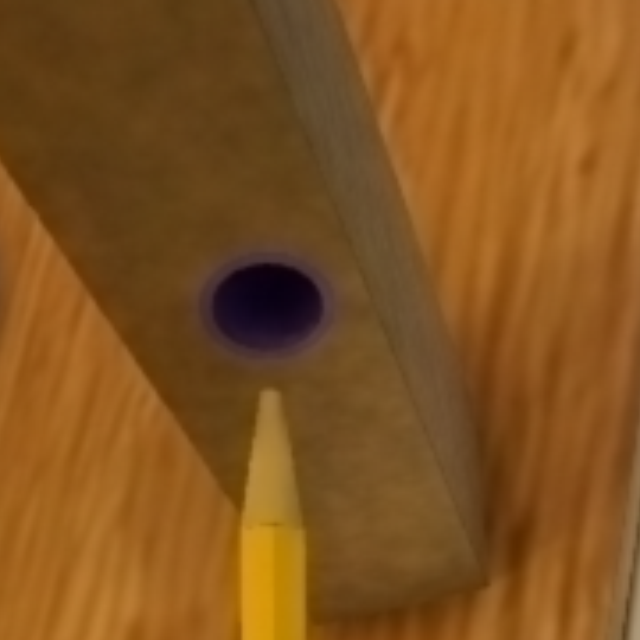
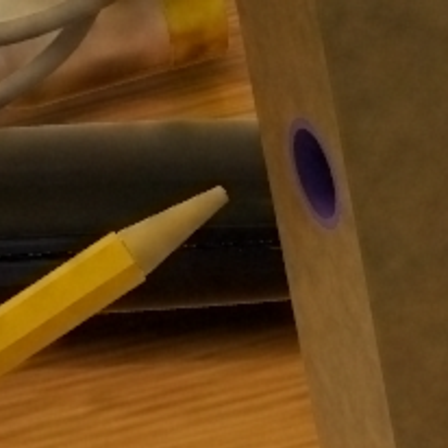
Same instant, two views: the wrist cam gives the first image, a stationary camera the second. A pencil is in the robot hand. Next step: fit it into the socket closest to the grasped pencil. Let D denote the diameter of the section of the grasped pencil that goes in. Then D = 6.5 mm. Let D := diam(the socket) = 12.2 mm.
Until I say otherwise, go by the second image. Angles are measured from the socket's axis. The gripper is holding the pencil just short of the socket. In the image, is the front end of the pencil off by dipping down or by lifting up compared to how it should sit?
up
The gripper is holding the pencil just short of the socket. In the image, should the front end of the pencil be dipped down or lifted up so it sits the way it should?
down
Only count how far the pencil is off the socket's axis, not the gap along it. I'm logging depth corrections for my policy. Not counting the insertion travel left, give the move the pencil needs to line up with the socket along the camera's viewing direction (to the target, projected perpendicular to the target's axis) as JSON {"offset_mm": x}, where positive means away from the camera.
{"offset_mm": 1.4}
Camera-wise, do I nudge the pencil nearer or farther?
farther
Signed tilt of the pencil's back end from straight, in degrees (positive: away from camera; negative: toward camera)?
+15.3°
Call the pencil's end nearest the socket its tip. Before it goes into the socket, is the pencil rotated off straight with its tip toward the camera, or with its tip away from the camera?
It's rotated with its tip toward the camera.
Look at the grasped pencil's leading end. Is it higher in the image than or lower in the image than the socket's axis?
Higher
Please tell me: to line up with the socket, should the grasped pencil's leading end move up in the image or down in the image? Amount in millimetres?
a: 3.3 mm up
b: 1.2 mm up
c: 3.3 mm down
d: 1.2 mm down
d
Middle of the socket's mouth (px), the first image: (267, 308)
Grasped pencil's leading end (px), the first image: (271, 392)
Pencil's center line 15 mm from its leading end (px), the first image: (272, 537)
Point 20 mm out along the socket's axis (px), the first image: (270, 460)
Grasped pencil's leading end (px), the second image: (224, 192)
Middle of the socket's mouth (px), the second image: (314, 173)
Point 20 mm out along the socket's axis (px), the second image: (174, 219)
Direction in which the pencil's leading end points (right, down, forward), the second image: [0.83, -0.55, 0.04]
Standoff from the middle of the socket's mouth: 12.9 mm
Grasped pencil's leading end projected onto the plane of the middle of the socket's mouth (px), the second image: (315, 163)
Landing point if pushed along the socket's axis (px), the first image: (268, 295)
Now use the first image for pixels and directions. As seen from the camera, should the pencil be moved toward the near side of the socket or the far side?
far
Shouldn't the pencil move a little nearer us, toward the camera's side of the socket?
No
